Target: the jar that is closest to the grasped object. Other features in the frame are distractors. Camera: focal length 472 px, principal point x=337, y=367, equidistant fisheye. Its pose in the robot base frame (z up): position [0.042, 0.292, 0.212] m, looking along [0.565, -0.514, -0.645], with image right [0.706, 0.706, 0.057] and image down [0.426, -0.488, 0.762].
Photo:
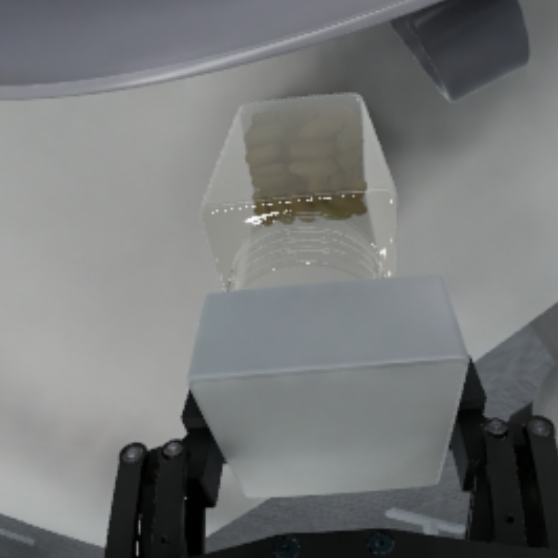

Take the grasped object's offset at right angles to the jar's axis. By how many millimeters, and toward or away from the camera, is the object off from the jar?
4.9 mm away from the camera.
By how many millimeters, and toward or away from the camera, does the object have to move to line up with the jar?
4.9 mm toward the camera.
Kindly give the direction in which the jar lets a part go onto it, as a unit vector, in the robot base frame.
[0.00, 0.00, -1.00]
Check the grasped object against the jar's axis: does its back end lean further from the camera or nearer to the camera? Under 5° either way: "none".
none
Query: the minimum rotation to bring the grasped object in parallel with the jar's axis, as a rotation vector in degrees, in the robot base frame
[0, 0, 0]
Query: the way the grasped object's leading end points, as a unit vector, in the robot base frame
[0.01, 0.01, -1.00]
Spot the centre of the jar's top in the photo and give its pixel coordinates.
x=306, y=327
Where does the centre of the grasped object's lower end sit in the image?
x=331, y=362
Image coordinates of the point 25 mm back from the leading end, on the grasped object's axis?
x=335, y=441
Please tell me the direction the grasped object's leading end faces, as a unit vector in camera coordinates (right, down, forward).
[-0.05, -0.76, 0.65]
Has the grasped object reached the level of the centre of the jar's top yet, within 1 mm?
no
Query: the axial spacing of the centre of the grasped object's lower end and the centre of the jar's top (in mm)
9.1 mm
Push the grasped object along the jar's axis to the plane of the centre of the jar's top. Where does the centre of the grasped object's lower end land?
x=329, y=338
